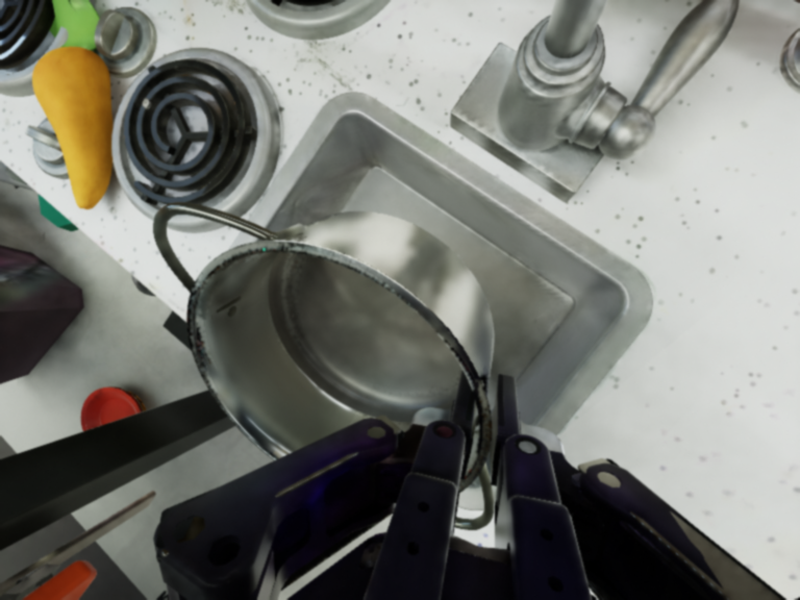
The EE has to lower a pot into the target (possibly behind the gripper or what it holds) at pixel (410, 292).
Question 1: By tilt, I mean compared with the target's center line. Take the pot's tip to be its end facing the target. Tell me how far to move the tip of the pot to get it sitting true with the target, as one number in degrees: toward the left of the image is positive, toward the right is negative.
11.1°

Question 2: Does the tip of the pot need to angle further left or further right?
Further left

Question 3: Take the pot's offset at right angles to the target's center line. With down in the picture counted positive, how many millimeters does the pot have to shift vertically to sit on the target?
-15 mm

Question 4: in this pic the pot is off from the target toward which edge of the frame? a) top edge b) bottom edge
b

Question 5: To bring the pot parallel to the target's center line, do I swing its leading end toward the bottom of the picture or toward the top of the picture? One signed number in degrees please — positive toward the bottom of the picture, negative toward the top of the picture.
+29.0

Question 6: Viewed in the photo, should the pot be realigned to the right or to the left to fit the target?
Right

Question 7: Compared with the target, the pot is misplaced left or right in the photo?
Left

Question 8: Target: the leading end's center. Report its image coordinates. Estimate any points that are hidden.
[381, 317]

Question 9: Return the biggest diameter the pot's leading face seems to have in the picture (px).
199

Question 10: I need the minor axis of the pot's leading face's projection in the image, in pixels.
154

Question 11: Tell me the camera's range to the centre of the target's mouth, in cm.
23.8 cm

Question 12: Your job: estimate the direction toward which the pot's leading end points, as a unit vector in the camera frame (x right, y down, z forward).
[0.34, -0.47, 0.81]

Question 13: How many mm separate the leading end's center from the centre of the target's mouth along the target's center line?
Can't tell exactly from nearly end-on: roughly 43 to 68 mm. A look from the side would help.

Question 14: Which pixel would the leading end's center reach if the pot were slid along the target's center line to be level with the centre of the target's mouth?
[399, 314]

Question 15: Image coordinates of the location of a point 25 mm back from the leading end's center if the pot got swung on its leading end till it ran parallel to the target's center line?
[369, 318]
